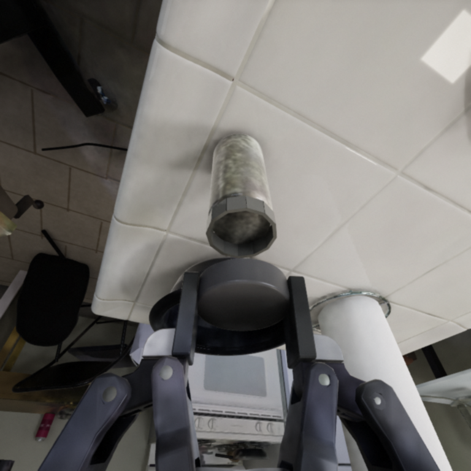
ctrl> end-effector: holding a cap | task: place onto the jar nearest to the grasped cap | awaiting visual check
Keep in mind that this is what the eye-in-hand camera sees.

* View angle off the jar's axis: 46.1°

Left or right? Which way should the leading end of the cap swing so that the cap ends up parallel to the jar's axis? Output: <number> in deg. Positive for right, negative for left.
-0.9
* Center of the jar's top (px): x=241, y=235
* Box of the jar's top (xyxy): [206, 208, 276, 258]
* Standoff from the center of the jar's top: 27.8 mm
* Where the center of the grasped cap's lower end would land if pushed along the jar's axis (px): x=240, y=245
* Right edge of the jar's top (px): x=277, y=234

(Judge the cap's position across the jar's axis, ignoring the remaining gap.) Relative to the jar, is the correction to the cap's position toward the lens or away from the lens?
Toward the lens
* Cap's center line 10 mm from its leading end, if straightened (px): x=243, y=304
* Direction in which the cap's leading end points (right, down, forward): [0.00, -0.71, 0.71]
